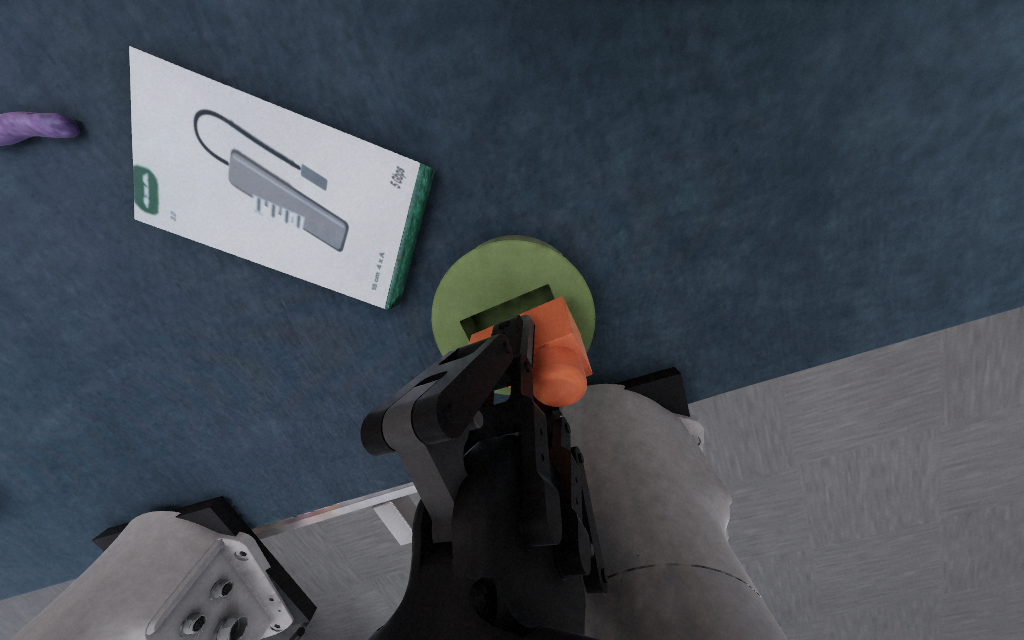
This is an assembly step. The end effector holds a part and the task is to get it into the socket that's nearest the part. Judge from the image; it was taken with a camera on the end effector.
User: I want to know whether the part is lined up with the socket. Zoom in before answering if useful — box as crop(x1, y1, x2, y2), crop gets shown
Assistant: crop(380, 220, 610, 450)
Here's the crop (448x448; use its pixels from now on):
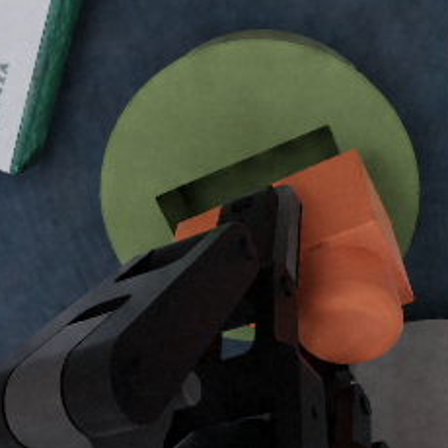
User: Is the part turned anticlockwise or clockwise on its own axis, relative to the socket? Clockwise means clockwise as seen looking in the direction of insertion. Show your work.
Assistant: Across its leading end, its midline runs from [199, 256] to [373, 185]
Matched to the socket, that would run from [197, 253] to [375, 189]
So it's rolled about 3° anticlockwise
Answer: Anticlockwise
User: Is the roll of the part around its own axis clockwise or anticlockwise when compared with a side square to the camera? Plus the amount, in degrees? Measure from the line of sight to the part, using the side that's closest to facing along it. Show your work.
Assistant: Across its leading end, its midline runs from [199, 256] to [373, 185]
Square to the camera, that would run from [186, 226] to [380, 218]
So it's rolled about 24° anticlockwise
Answer: Anticlockwise, 24°
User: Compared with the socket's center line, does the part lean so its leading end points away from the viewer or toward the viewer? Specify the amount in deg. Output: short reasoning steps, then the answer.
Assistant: Leading end at [282, 222]
10 mm back along its center line: [283, 241]
If it were straight, that would be at [283, 234]
The difference has a component of 7.3 px away from the viewer
At about 2.94 px/mm, that's 7.3 / 2.94 = 2.5 mm
Its rear end leans asin(2.5 / 10) = 14° that way, so its leading end points toward the viewer
Answer: Toward, 14°
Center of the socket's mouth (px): [258, 203]
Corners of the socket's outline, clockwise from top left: [153, 197], [328, 123], [363, 210], [195, 276]
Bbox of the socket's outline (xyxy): [153, 123, 363, 276]
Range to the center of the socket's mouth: 20.9 cm
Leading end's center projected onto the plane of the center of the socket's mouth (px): [282, 207]
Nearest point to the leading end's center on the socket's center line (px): [257, 218]
